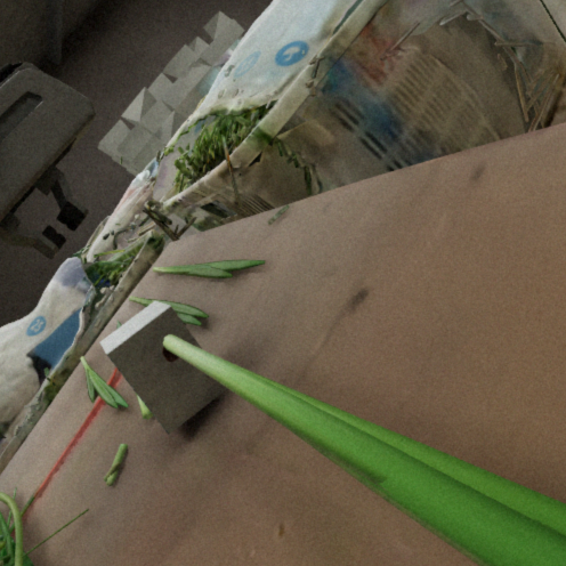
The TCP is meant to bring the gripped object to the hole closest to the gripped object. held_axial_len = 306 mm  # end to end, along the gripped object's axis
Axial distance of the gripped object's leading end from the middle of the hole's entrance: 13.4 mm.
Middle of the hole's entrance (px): [172, 350]
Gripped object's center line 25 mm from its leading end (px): [188, 352]
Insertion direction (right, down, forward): [-0.22, -0.08, 0.97]
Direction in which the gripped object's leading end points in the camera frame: [-0.24, -0.08, 0.97]
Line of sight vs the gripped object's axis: 13°
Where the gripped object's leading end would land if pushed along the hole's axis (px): [161, 337]

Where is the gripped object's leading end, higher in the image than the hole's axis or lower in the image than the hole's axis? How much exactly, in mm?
4.5 mm higher

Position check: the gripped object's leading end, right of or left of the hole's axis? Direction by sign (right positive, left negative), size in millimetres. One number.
-3.5

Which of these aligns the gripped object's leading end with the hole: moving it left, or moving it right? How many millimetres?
3.5 mm right

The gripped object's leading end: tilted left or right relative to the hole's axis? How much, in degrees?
1° left

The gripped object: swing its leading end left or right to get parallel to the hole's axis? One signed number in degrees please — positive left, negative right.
-1
